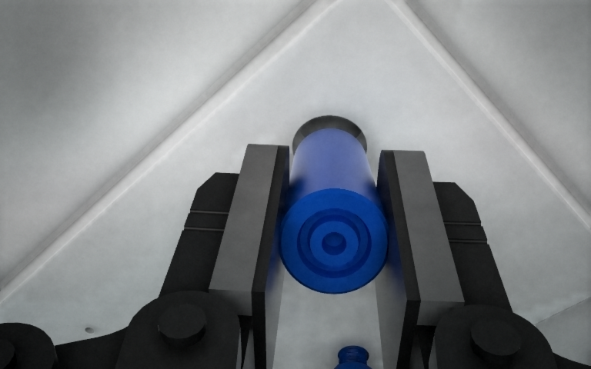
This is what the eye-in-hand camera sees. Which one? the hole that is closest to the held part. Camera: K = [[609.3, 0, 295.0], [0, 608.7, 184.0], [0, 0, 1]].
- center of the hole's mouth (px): [329, 148]
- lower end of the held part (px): [330, 164]
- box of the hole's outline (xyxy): [292, 116, 366, 178]
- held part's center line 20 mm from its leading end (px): [331, 189]
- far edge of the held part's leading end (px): [329, 199]
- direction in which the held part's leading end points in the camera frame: [0.04, -0.27, 0.96]
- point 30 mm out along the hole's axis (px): [326, 233]
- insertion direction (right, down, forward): [0.06, -0.58, 0.81]
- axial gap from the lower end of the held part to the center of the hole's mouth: 5.7 mm
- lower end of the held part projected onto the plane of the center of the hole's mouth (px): [330, 150]
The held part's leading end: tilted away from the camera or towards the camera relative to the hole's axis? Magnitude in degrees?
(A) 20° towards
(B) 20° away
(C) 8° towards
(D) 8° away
B
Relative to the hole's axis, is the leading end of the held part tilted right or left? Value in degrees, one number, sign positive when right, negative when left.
-1
